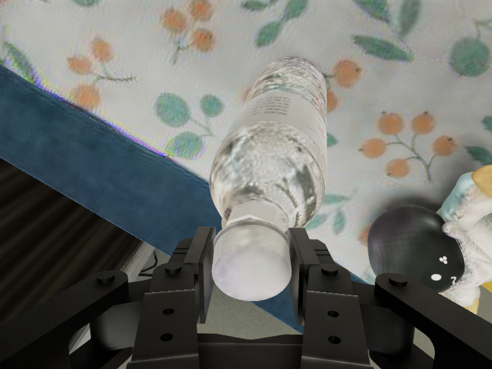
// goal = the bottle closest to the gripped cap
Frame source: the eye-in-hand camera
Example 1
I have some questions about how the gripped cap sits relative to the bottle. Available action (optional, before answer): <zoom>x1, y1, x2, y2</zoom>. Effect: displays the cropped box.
<zoom>200, 190, 310, 300</zoom>
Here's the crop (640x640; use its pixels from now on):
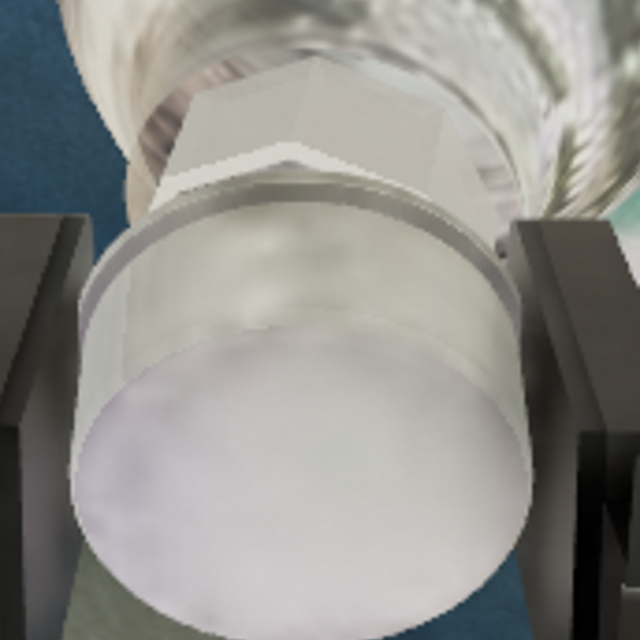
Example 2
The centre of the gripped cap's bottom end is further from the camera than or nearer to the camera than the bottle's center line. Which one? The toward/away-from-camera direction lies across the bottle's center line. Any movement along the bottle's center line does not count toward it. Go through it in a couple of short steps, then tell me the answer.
Leading end at (300, 346), bottle at (300, 294)
Gap along the axis ≈ 3.5 mm
Pushed straight on, it lands at (308, 314)
Its miss has a component of 17.5 px further from the camera
Scale that way ≈ 11.04 px/mm
Offset = 17.5 / 11.04 = 1.6 mm
Answer: Further
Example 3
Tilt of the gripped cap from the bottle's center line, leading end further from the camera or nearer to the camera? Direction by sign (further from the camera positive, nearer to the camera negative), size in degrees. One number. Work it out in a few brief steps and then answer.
Leading end at (300, 346)
10 mm back along its center line: (299, 453)
If it were straight, that would be at (274, 446)
The difference has a component of 1.7 px further from the camera
At about 11.36 px/mm, that's 1.7 / 11.36 = 0.1 mm
Its back end leans asin(0.1 / 10) = 1° that way, so its leading end points nearer to the camera
Answer: -1
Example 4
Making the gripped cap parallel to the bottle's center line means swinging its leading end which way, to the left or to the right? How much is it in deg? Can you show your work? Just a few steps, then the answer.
Leading end at (300, 346)
10 mm back along its center line: (299, 453)
If it were straight, that would be at (274, 446)
The difference has a component of 26.1 px to the right
At about 15.34 px/mm, that's 26.1 / 15.34 = 1.7 mm
Its back end leans asin(1.7 / 10) = 10° that way, so its leading end points to the left
Answer: Right, 10°
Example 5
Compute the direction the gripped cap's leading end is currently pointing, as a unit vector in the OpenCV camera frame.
[0.02, -0.55, 0.84]
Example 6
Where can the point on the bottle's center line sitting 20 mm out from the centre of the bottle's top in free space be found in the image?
(246, 495)
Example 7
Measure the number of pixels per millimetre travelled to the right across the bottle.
14.3
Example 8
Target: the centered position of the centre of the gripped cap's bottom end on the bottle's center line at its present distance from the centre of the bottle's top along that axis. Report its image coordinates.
(291, 326)
